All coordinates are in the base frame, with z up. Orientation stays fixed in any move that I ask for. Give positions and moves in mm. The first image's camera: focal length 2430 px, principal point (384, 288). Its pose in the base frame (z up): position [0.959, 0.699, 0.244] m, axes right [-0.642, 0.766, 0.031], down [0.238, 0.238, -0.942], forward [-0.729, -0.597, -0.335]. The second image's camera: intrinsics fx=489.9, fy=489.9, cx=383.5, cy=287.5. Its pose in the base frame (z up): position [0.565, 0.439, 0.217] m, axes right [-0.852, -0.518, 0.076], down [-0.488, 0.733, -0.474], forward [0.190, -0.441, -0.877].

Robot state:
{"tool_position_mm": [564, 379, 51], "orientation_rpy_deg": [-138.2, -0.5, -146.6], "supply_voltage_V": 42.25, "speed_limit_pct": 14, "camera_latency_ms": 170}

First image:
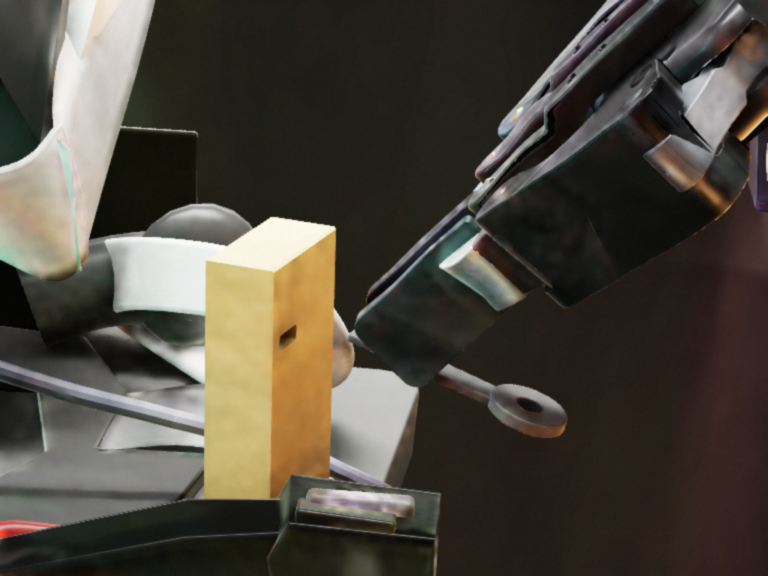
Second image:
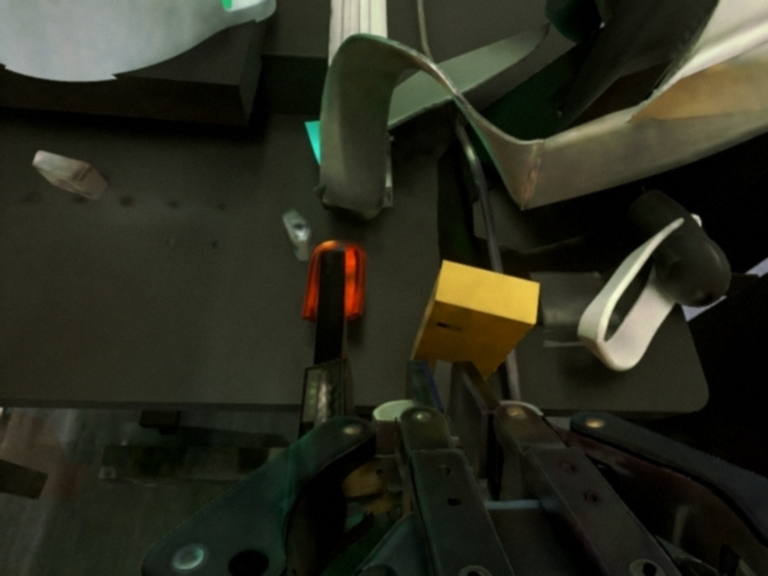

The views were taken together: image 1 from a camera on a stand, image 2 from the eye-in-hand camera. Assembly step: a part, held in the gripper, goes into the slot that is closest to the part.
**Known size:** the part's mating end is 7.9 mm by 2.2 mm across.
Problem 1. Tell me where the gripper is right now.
[564, 379, 51]
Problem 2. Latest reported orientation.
[-138.2, -0.5, -146.6]
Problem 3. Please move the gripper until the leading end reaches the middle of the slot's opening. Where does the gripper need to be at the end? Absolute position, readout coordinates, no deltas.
[570, 365, 47]
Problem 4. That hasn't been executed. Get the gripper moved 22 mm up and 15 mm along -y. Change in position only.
[0, -15, 22]
